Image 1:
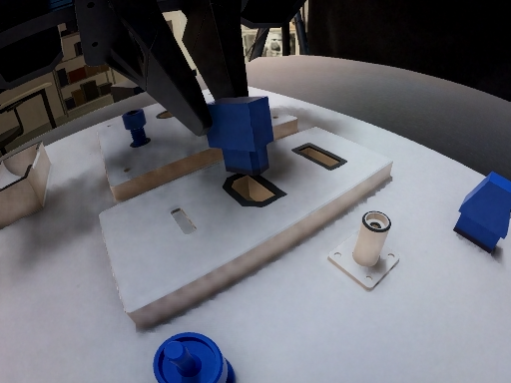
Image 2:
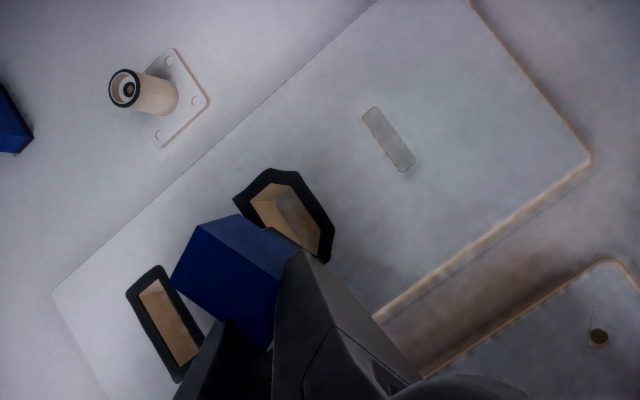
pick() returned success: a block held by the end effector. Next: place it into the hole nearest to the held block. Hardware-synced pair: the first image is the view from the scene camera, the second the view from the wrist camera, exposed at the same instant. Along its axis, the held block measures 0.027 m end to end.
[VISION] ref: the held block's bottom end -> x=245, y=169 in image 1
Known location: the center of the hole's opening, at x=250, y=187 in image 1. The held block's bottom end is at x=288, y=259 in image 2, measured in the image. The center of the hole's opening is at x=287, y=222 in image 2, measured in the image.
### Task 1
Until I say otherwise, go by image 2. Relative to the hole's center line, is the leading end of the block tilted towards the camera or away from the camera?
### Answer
away
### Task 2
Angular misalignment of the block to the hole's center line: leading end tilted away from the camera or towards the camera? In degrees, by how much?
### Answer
4 deg away
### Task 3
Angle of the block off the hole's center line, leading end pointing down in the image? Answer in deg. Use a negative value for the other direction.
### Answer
-7
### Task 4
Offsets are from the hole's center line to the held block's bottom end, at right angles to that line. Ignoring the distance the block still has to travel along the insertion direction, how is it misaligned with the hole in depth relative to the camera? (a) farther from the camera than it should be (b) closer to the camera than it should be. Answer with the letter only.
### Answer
b
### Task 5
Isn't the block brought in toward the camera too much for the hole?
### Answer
Yes
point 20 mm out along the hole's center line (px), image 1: x=245, y=137
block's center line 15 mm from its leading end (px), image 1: x=238, y=131
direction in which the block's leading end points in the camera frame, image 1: [0.14, 0.86, 0.48]
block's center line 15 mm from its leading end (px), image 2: x=258, y=274
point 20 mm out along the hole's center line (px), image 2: x=240, y=224
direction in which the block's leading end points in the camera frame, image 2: [0.32, -0.10, 0.94]
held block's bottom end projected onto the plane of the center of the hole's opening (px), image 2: x=295, y=258
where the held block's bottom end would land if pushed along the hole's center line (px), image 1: x=246, y=176
